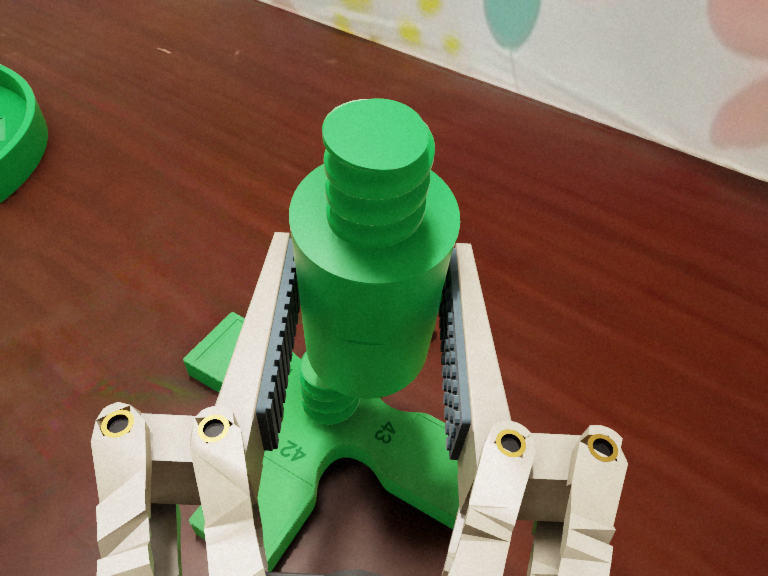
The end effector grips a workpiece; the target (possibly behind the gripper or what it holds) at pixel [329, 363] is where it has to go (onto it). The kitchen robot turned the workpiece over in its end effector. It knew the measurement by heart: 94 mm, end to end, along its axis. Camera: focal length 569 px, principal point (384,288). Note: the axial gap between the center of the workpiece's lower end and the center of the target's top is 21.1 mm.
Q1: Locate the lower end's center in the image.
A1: (367,341)

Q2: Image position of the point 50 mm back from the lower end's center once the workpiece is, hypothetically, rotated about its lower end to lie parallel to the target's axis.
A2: (371,231)

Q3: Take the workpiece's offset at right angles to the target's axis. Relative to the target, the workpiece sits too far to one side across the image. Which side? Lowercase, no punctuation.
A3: right

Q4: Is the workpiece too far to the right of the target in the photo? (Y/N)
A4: Y

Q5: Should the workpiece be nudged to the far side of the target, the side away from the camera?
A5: Yes

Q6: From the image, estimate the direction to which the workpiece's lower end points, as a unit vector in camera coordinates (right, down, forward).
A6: [-0.05, 0.55, 0.83]

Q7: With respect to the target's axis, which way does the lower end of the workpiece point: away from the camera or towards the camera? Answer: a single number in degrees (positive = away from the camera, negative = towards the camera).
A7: 9

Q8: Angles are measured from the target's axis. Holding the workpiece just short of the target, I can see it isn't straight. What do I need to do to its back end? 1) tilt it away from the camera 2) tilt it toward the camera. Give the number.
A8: 1

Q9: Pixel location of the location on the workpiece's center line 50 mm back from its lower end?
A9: (372,253)

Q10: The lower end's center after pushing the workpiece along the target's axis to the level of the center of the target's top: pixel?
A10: (365,375)

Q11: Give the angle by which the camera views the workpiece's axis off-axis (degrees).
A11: 28 degrees

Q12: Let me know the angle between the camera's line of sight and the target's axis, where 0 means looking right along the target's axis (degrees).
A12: 35 degrees
